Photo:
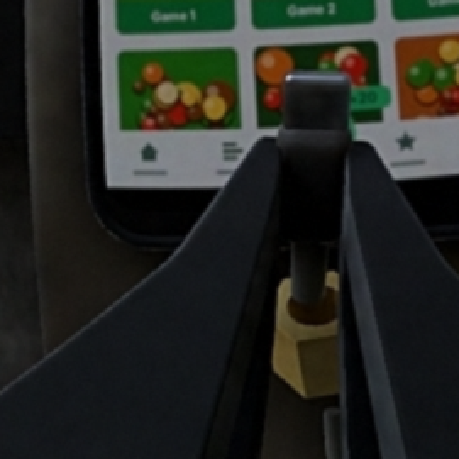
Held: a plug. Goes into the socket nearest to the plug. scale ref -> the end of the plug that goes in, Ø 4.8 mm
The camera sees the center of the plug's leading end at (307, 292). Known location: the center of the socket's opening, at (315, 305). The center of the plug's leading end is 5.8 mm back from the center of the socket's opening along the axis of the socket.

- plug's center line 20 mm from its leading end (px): (312, 185)
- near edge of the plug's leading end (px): (309, 304)
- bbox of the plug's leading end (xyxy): [290, 280, 325, 304]
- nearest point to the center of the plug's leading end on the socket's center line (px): (312, 278)
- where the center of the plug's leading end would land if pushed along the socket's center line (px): (311, 318)

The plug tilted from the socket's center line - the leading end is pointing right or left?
left

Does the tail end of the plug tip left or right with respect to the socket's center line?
right

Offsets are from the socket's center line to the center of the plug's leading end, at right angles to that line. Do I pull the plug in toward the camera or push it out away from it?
Push it out away from the camera, 2.7 mm.

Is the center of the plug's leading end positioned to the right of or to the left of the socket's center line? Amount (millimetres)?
left, 0.9 mm

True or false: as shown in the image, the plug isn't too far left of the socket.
False
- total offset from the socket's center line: 2.8 mm
